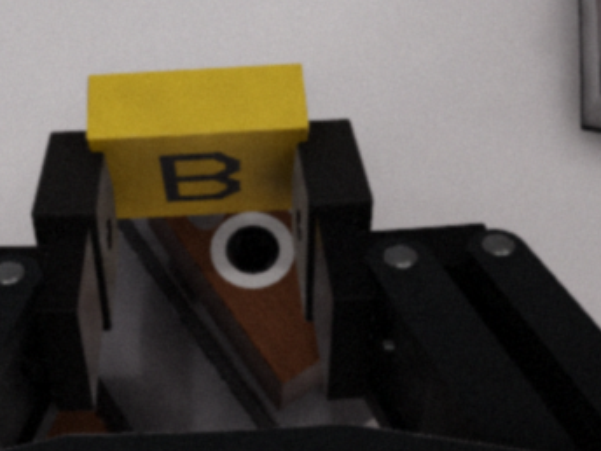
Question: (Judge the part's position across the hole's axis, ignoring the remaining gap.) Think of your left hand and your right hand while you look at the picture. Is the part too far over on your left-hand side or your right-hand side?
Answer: It's too far over on the left-hand side.
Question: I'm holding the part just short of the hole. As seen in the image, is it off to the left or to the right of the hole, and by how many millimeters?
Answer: To the left, 7.2 mm
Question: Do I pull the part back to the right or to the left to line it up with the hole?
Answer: right
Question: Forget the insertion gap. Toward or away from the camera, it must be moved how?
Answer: Away from the camera
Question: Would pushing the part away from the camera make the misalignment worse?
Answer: No
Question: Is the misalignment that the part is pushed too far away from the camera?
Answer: No
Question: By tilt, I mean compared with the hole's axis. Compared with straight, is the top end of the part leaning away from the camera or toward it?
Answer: Toward
